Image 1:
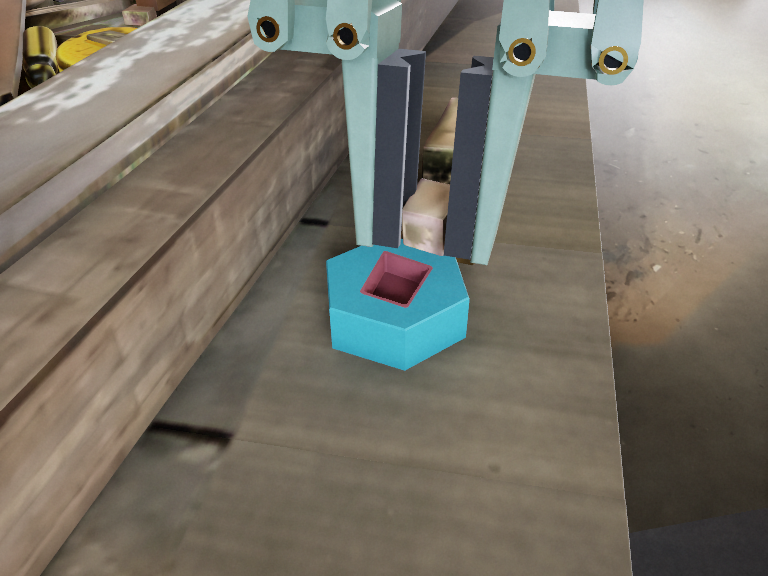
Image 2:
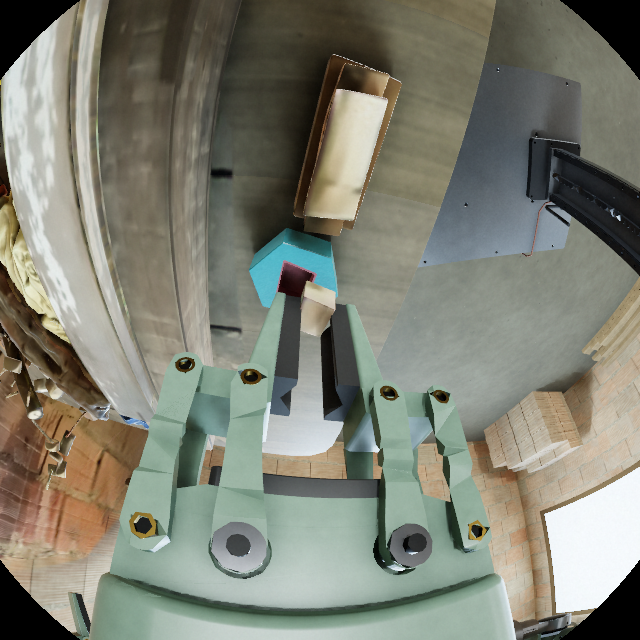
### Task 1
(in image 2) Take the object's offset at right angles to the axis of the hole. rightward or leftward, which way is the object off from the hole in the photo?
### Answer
rightward

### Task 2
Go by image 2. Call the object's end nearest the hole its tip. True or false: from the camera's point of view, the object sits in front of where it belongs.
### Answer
True

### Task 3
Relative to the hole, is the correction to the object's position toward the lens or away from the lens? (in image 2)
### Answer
Away from the lens
